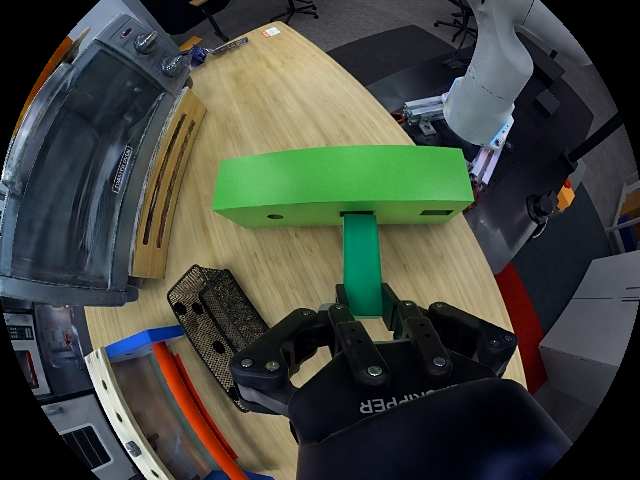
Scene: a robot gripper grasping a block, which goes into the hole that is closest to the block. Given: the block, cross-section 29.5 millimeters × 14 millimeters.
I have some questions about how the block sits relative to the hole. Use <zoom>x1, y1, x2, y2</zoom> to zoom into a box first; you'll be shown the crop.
<zoom>310, 180, 470, 340</zoom>
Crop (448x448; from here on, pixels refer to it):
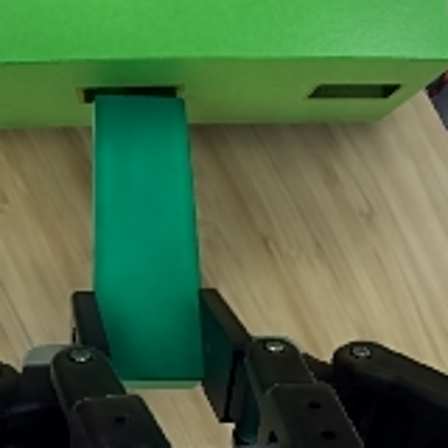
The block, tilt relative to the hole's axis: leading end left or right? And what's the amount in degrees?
Left, 1°
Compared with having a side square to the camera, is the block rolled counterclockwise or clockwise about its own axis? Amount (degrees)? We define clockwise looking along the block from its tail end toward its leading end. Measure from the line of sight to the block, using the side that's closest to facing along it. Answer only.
Clockwise, 8°
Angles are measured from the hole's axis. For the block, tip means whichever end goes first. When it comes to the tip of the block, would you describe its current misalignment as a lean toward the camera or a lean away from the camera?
Away
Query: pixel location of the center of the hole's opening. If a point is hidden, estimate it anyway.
(130, 94)
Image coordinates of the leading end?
(137, 107)
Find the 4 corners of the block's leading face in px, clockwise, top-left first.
(94, 92), (185, 96), (178, 121), (92, 118)
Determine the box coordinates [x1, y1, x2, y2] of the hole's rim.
[81, 85, 179, 102]
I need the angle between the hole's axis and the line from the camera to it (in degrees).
72°
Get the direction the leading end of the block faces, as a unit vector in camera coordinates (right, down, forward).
[0.05, -0.85, 0.52]
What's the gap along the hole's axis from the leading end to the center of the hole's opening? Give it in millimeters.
4 mm
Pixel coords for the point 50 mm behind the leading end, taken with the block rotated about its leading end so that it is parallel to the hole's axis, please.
(141, 260)
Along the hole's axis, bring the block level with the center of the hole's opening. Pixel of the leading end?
(137, 94)
